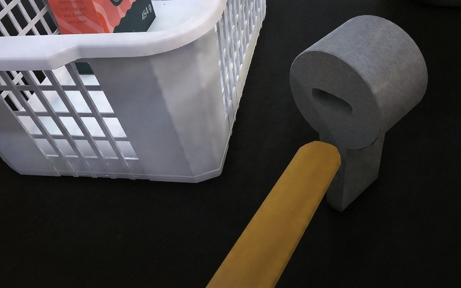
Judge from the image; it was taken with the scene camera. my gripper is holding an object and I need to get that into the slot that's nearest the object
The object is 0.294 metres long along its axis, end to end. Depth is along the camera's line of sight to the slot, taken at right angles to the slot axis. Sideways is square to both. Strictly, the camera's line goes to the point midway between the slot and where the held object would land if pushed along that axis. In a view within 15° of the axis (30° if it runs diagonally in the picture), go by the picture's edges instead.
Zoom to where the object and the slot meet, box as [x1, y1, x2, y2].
[180, 48, 420, 288]
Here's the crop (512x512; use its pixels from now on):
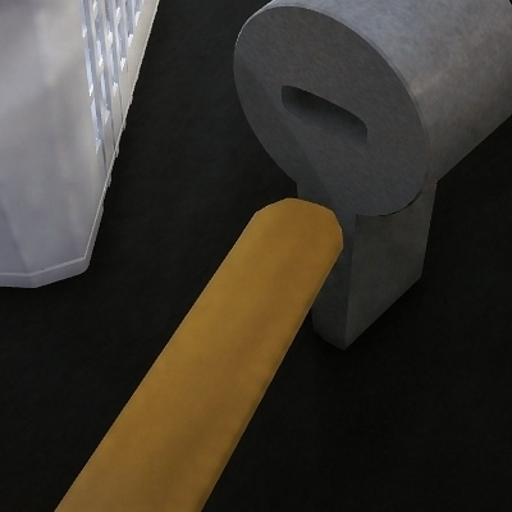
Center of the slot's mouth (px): (322,115)
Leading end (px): (309,211)
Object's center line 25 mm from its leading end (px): (258,297)
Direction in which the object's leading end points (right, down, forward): [0.52, -0.68, 0.51]
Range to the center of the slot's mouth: 20.9 cm
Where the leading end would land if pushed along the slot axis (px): (349,177)
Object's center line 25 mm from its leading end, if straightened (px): (228,279)
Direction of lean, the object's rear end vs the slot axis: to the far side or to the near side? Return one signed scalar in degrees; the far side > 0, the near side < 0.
-7
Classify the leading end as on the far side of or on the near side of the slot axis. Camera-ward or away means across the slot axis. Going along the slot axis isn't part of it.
Far side
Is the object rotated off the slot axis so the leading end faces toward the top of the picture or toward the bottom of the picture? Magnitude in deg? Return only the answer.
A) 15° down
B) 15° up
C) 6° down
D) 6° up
B
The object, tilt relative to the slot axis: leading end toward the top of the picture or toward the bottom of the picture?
Up
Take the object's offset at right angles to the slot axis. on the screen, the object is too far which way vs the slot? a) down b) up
a
